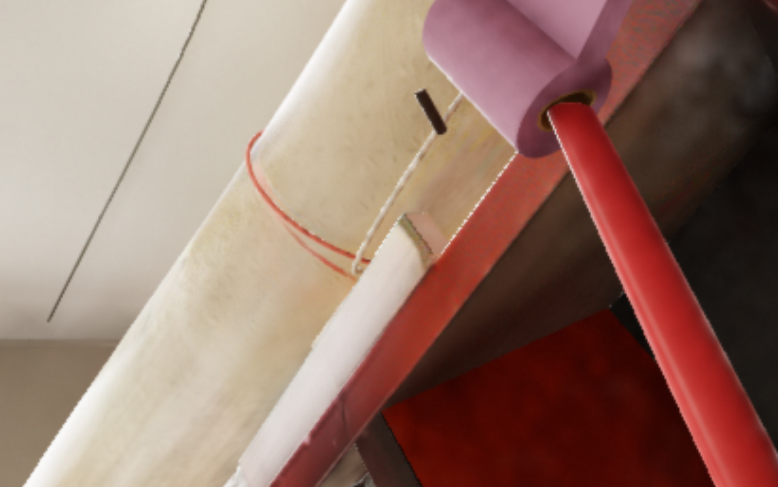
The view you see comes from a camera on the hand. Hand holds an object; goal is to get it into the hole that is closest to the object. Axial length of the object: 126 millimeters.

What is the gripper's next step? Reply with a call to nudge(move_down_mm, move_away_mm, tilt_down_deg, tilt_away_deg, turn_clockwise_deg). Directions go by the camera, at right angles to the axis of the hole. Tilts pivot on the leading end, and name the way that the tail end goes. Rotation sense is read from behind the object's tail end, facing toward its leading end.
nudge(0.5, 3.6, -17, 6, 0)
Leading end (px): (568,109)
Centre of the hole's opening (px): (566,110)
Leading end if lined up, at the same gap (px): (571,115)
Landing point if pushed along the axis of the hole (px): (563,104)
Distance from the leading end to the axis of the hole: 3.7 mm
